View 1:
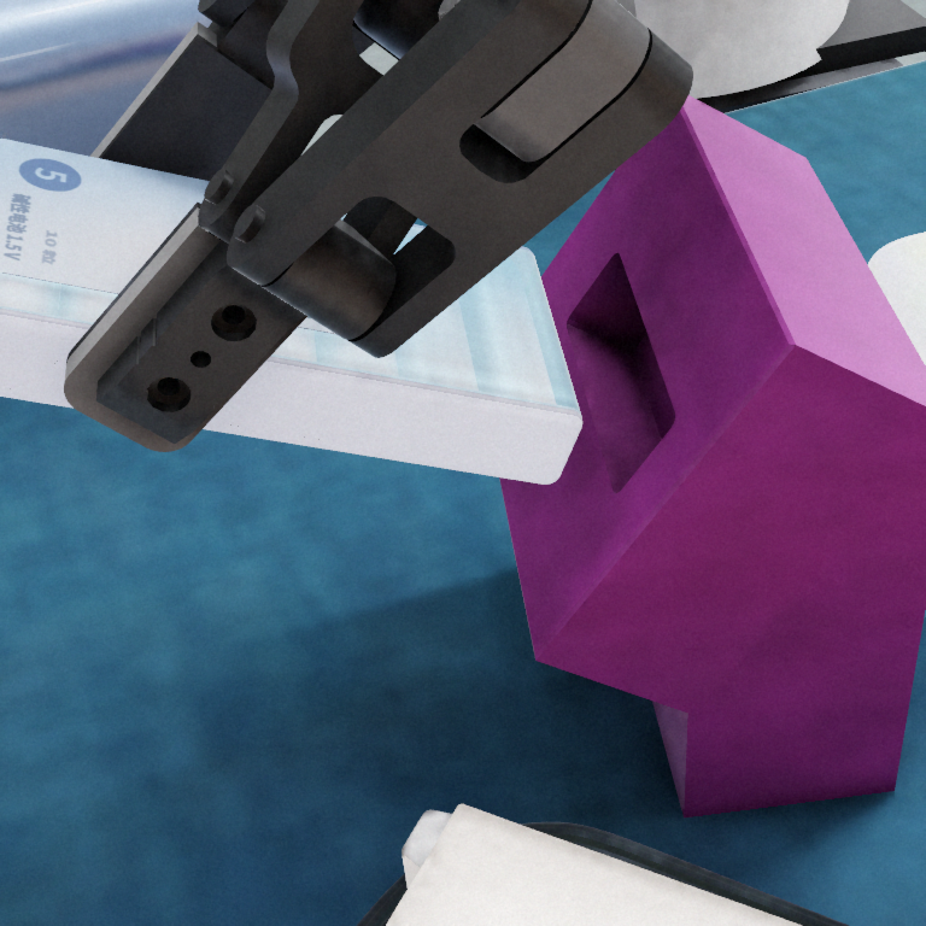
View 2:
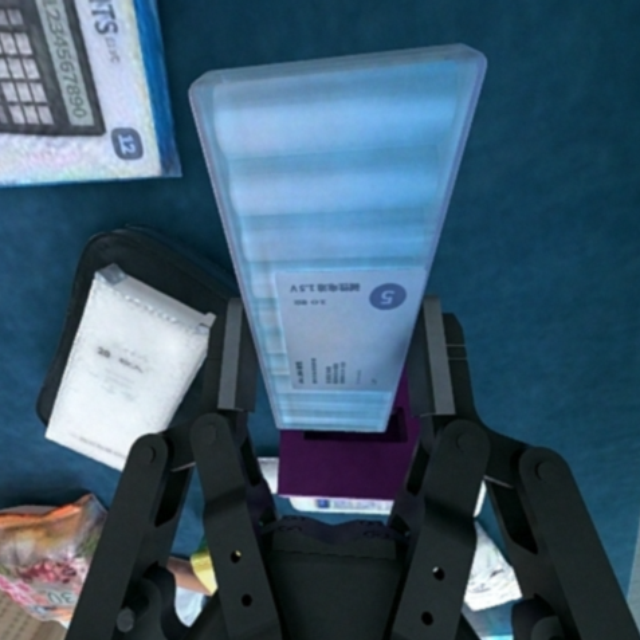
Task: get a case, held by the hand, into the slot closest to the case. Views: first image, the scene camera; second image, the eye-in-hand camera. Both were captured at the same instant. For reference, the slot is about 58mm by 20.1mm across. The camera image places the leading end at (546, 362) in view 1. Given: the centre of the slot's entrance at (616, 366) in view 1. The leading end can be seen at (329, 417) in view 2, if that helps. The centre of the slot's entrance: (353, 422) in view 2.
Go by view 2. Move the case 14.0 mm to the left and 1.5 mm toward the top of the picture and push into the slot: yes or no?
No. That move goes the wrong way. Tilt the case's rear end 13° toward the bottom of the picture, pivoting on its leading end. Move the case 14.0 mm to the right and 1.5 mm toward the top of the picture. Then slide it straight in.
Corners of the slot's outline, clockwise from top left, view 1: (617, 248), (677, 419), (614, 498), (565, 321)
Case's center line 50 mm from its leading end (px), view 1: (279, 309)
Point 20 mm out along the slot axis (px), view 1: (530, 328)
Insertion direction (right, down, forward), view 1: [0.85, 0.34, 0.39]
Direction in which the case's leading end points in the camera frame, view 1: [0.94, 0.16, 0.29]
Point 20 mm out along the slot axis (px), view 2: (356, 413)
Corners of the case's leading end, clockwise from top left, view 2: (279, 402), (381, 405), (385, 433), (276, 429)
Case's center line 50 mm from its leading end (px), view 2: (329, 360)
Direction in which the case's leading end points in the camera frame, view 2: [0.10, 0.68, 0.73]
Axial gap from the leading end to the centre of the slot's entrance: 20.1 mm
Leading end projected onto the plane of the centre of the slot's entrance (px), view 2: (328, 426)
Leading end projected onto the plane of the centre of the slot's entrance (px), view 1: (636, 401)

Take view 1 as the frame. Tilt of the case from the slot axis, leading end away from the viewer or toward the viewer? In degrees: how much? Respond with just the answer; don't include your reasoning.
Toward, 5°

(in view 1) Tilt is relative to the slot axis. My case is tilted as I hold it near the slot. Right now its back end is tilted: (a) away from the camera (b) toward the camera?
a
